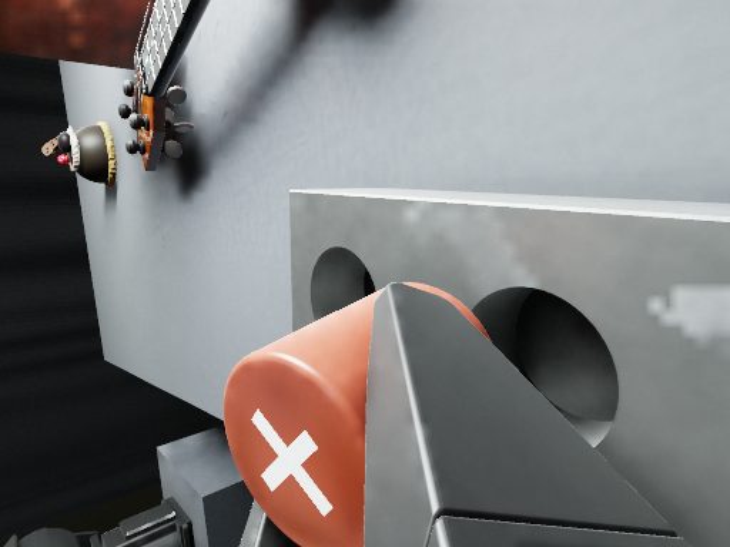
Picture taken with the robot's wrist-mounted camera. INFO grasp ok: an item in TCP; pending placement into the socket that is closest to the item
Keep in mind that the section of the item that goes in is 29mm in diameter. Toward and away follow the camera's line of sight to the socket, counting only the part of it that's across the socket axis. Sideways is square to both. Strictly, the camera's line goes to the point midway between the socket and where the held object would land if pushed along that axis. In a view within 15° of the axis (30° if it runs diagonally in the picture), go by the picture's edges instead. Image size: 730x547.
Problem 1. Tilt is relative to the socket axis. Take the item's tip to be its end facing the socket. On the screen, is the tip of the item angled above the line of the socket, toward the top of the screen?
Yes

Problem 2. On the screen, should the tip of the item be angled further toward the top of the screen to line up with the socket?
No

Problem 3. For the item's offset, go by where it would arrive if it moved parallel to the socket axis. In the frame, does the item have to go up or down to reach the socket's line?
It has to go down in the frame.

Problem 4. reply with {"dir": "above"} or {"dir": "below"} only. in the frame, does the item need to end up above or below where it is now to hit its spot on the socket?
{"dir": "below"}

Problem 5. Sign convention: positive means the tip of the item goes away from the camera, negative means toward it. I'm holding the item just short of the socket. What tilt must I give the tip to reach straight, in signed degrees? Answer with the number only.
-8

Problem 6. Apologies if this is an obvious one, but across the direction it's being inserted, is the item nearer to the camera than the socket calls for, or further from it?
further
